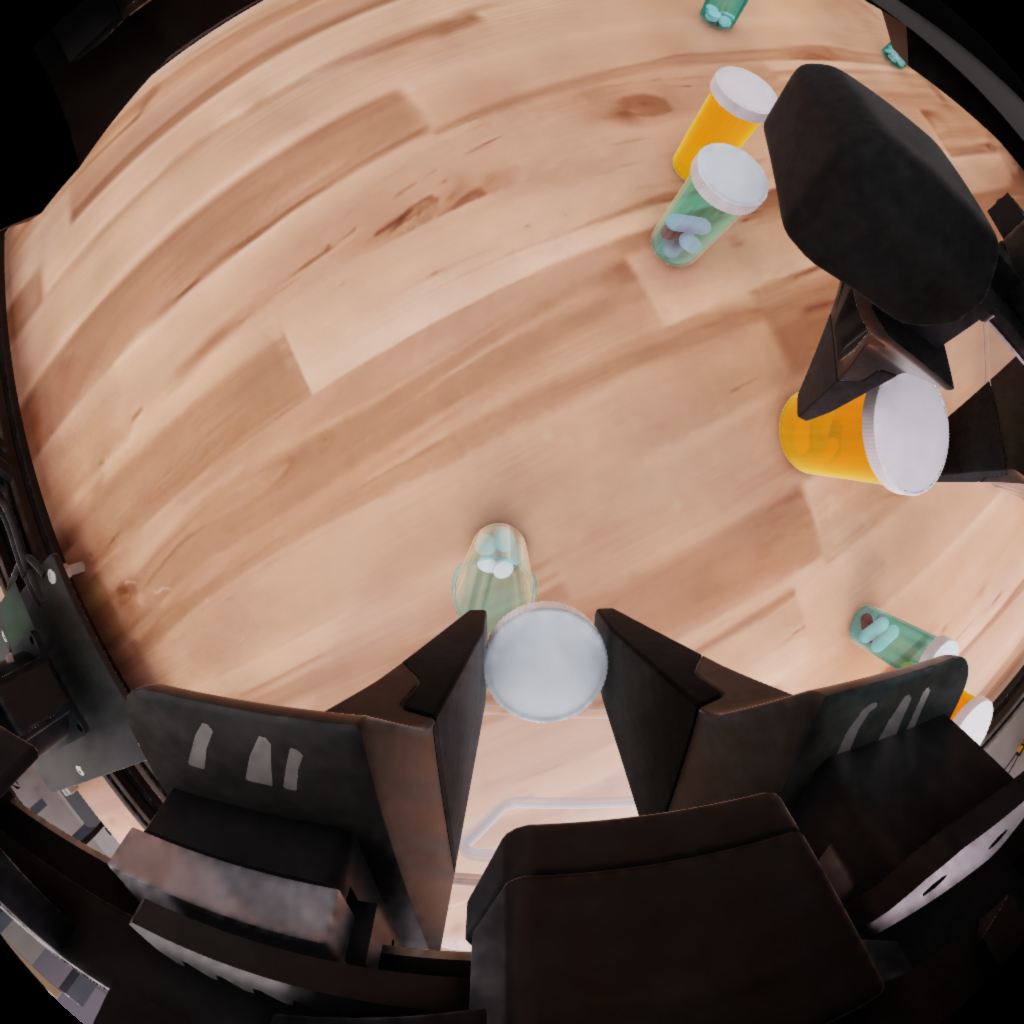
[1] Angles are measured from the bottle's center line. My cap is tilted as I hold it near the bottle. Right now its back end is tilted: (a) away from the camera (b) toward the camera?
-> b

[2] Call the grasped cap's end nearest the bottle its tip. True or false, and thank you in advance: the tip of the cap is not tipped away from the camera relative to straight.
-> False

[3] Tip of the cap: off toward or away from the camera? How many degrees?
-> Away, 6°

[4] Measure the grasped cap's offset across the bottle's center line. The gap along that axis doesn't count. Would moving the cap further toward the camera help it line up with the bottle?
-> Yes

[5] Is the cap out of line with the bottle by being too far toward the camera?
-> No

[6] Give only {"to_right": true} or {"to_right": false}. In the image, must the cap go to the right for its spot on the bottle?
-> {"to_right": false}
